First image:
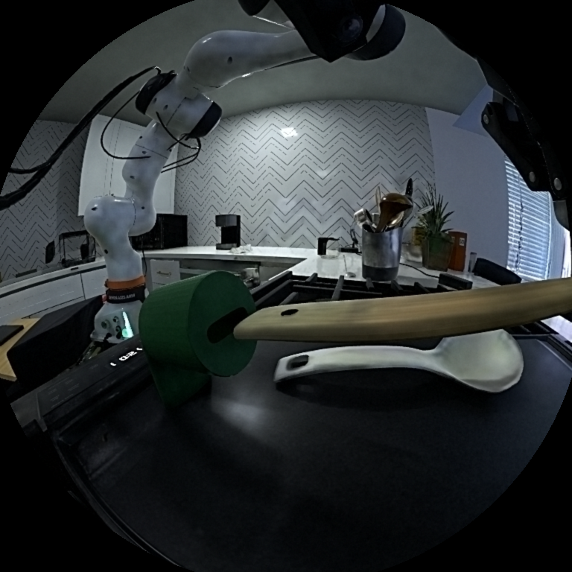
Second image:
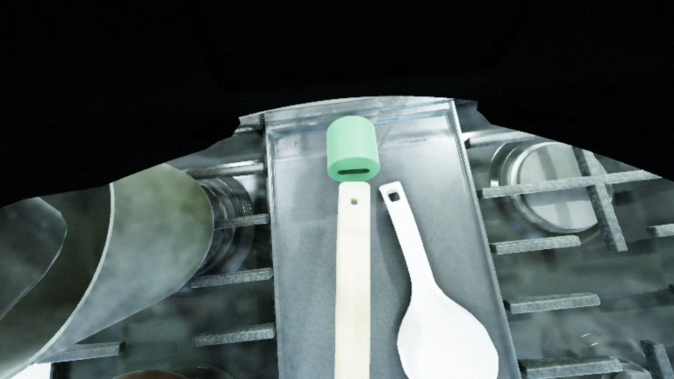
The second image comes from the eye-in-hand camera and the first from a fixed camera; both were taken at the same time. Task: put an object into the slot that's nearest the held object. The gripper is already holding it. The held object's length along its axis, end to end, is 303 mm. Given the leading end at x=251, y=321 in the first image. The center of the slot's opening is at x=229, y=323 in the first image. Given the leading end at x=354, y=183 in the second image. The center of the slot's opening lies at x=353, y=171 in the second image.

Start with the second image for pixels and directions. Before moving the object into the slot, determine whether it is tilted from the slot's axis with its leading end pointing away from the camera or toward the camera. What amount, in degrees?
1 deg toward
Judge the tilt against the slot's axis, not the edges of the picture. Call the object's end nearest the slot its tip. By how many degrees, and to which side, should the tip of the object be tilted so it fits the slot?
4° to the left
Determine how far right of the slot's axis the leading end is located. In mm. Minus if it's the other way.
0.0
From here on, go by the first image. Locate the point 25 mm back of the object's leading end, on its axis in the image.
x=309, y=320
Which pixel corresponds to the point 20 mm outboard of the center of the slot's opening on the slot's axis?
x=269, y=320
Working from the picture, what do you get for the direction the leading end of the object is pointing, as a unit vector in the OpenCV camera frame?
[-0.87, 0.11, 0.47]
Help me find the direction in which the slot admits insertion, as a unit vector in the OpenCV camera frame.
[-0.90, 0.14, 0.41]
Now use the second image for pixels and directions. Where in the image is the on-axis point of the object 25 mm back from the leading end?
x=354, y=210
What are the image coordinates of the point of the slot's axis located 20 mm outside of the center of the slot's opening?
x=355, y=192
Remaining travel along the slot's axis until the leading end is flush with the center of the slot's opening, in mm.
11.4 mm
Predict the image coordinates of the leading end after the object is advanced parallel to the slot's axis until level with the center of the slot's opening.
x=353, y=171
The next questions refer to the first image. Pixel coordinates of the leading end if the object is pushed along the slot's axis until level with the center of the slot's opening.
x=229, y=323
